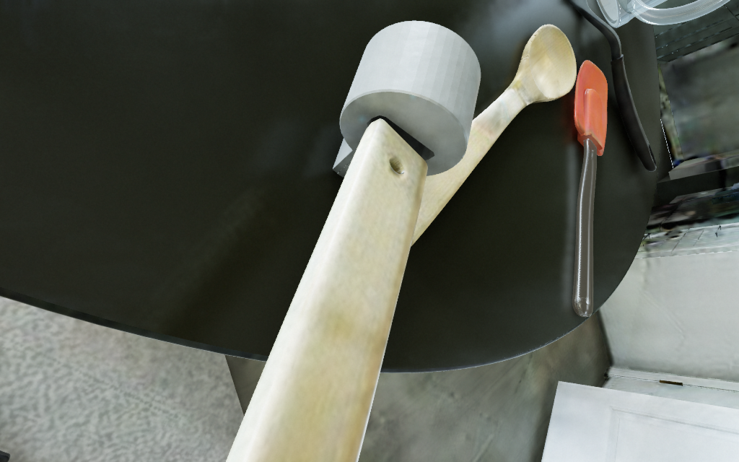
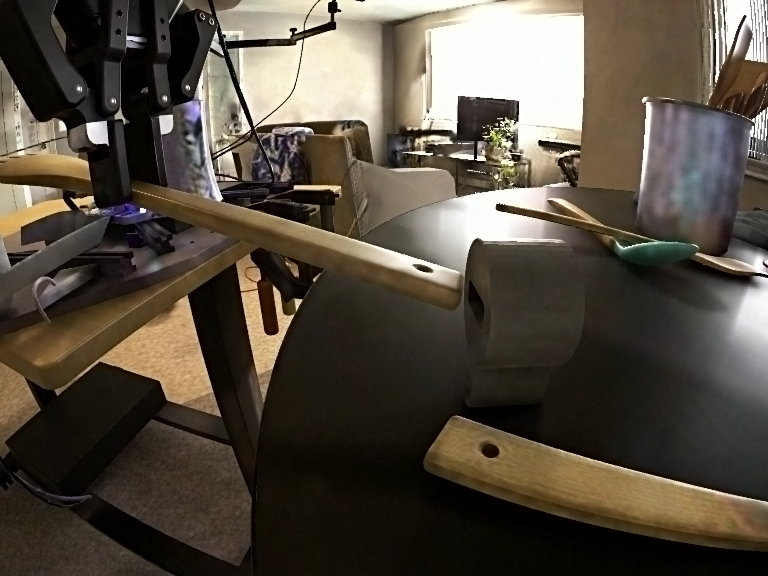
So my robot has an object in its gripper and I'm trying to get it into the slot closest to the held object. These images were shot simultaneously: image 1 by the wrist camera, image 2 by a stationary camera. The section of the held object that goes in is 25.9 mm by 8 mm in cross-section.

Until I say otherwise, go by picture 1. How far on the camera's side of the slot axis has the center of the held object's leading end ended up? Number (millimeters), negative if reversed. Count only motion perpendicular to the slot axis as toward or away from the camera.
4.0
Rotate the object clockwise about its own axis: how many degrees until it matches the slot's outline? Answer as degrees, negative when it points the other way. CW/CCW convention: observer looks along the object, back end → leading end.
0
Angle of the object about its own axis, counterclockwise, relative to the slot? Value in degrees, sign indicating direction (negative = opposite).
0
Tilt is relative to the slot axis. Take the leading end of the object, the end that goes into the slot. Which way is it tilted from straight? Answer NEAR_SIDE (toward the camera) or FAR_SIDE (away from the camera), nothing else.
FAR_SIDE
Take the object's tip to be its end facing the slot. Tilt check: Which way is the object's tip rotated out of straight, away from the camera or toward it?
The tip is rotated 18° away from the camera.
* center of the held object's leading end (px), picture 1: (399, 144)
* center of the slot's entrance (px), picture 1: (401, 140)
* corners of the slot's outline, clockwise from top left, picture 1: (363, 124), (380, 112), (437, 155), (419, 163)
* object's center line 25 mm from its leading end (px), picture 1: (382, 190)
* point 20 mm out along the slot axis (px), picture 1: (387, 186)
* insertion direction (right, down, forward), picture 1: [0.26, -0.89, 0.38]
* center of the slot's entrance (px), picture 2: (475, 303)
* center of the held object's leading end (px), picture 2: (461, 292)
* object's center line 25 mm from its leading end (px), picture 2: (396, 272)
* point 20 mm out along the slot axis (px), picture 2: (420, 303)
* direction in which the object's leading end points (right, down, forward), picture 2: [0.95, 0.29, -0.11]
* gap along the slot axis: 4.9 mm
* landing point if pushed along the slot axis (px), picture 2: (474, 292)
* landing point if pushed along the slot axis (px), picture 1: (402, 133)
